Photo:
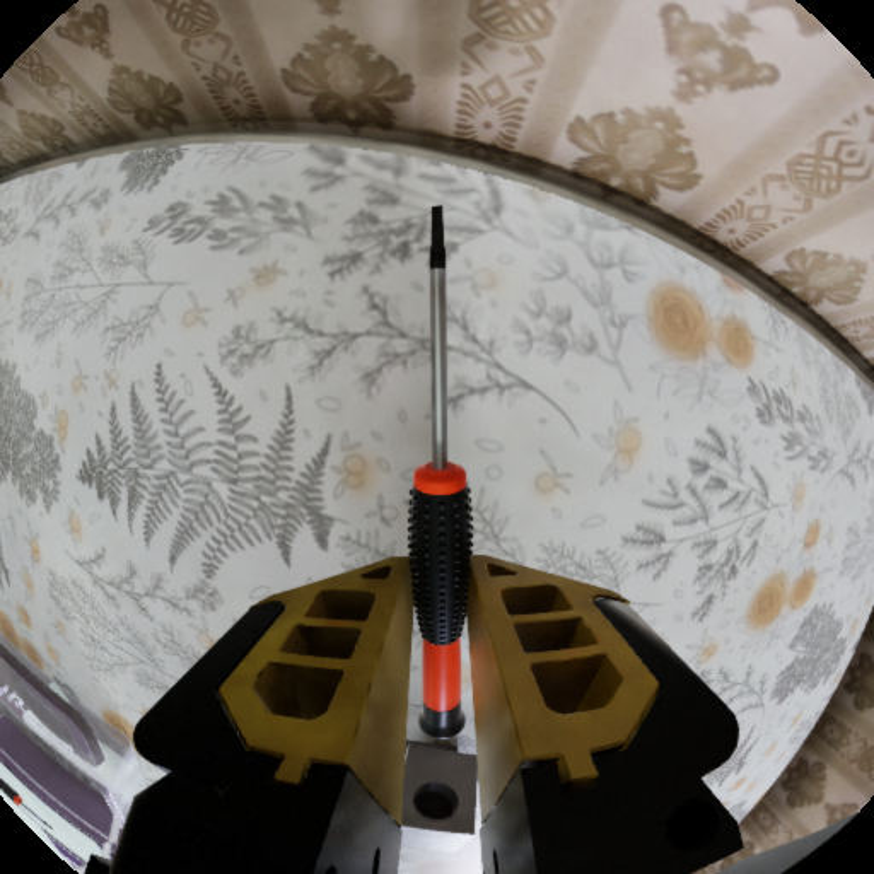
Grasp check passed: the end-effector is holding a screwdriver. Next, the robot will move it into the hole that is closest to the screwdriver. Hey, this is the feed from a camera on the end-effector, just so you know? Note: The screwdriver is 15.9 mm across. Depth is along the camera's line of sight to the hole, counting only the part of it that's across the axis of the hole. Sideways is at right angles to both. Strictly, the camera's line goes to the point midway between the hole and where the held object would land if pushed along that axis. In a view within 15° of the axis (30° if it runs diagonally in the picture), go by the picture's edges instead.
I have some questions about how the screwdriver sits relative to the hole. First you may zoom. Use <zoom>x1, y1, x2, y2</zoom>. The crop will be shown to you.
<zoom>300, 564, 610, 874</zoom>
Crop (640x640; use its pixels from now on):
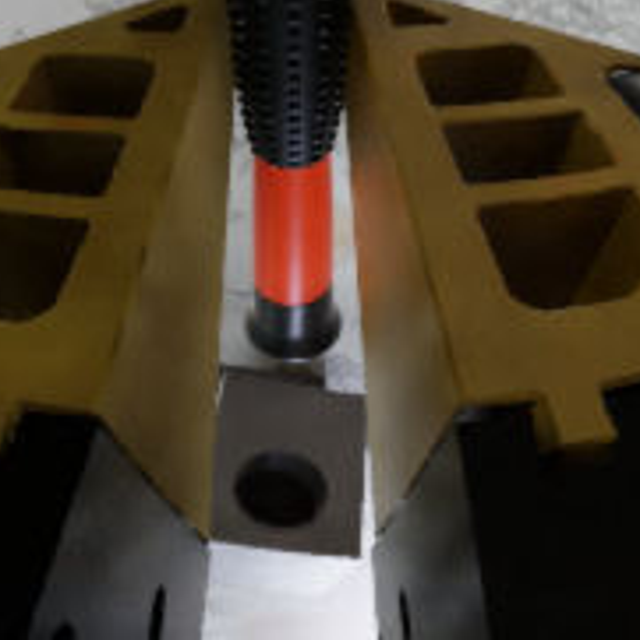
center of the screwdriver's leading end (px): (293, 326)
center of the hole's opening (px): (280, 488)
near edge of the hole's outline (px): (263, 524)
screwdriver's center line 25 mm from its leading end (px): (292, 244)
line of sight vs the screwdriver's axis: 30°
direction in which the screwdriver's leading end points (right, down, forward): [0.01, 0.95, 0.31]
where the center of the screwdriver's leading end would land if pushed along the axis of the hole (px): (258, 414)
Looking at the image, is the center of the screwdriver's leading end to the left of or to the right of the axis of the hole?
left
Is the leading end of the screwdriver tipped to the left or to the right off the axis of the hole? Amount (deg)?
right, 9°
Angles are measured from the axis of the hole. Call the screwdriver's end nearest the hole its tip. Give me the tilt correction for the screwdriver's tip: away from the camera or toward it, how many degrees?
Toward the camera, 6°
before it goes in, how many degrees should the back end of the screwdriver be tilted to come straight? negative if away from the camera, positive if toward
-6°
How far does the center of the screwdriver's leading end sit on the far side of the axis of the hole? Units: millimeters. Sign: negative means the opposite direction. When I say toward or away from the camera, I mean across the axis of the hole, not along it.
14.3
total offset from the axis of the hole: 17.5 mm
